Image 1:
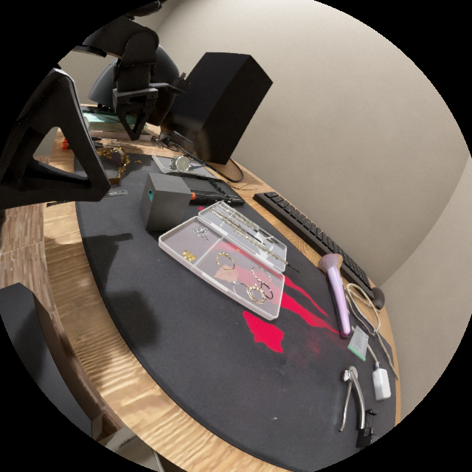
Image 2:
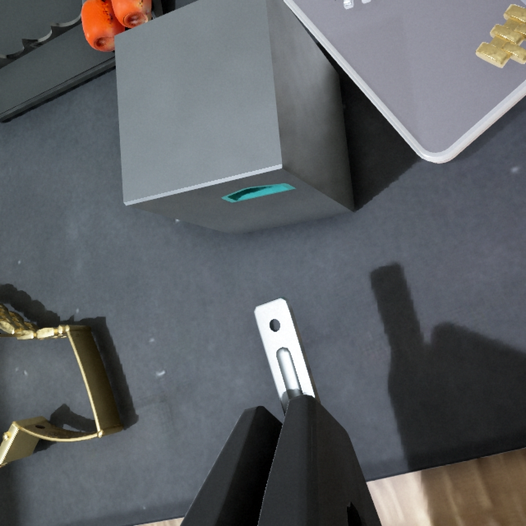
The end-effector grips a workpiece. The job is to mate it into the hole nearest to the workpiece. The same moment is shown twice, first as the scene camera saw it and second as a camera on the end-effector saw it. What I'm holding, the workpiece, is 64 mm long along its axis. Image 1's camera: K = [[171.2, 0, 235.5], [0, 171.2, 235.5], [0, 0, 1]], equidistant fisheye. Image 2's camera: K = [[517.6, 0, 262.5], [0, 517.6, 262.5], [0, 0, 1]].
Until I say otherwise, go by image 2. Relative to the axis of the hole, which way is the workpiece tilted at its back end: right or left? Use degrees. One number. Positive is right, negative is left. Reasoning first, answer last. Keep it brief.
Leading end at [269, 301]
10 mm back along its center line: [286, 358]
If it were straight, that would be at [274, 360]
The difference has a component of 11.7 px right
At about 5.95 px/mm, that's 11.7 / 5.95 = 2.0 mm
Its back end leans asin(2.0 / 10) = 12° that way, so its leading end points left
So: 12
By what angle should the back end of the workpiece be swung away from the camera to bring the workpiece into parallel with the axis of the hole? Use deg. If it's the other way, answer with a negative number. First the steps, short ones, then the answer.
If it were straight, the workpiece would be seen about 86° from end-on
It's seen about 85° from end-on
Its back end leans 86 - 85 = 1° closer to the camera, so its leading end points farther from the camera
So: 1
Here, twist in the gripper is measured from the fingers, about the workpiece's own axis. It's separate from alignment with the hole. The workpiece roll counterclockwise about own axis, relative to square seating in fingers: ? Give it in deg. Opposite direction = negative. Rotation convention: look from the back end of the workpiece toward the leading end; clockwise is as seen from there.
6
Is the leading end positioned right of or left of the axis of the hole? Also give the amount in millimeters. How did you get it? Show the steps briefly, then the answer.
Leading end at [269, 301], hole at [255, 192]
Gap along the axis ≈ 19.9 mm
Pushed straight in, it lands at [258, 188]
Its miss has a component of 4.2 px right
Scale that way ≈ 5.62 px/mm
Offset = 4.2 / 5.62 = 0.7 mm
So: right, 0.7 mm
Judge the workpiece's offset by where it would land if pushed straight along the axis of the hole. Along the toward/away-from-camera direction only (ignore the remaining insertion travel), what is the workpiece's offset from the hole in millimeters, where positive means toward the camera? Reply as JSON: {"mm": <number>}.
{"mm": 1.8}
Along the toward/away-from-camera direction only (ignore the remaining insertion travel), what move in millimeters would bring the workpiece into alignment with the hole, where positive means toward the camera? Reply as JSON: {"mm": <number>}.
{"mm": -1.8}
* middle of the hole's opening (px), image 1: [150, 194]
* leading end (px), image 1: [127, 191]
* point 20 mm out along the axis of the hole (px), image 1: [127, 192]
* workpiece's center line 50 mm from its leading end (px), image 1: [64, 201]
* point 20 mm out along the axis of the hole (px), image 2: [265, 302]
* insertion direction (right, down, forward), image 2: [-0.09, -0.99, 0.14]
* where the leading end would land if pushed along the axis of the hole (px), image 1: [151, 193]
